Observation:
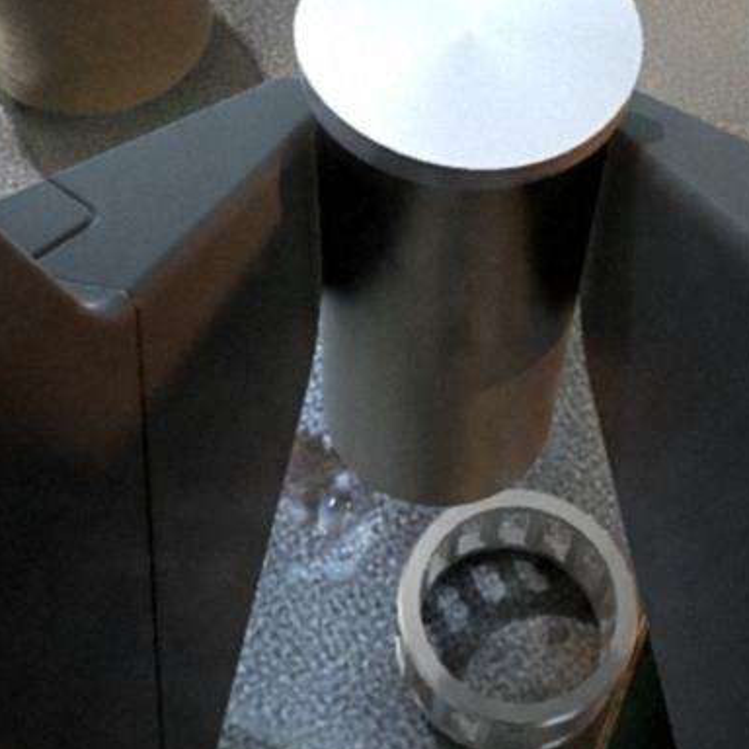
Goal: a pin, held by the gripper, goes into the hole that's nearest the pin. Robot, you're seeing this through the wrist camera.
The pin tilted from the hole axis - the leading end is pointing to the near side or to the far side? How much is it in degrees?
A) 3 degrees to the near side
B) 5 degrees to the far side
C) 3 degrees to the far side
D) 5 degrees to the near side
D

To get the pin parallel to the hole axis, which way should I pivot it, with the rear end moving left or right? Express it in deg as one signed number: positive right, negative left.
+1

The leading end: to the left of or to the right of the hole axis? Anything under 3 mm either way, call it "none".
Left

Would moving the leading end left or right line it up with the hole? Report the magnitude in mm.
Right, 10.8 mm

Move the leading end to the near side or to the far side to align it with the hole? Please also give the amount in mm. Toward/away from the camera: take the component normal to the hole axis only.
Near side, 5.0 mm

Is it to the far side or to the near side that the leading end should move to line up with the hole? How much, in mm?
Near side, 5.0 mm
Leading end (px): (438, 405)
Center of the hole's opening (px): (518, 600)
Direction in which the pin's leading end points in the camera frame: [-0.05, 0.63, 0.78]
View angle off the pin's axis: 30 degrees
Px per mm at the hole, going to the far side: 9.6
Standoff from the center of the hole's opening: 31.5 mm
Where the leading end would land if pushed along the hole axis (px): (424, 533)
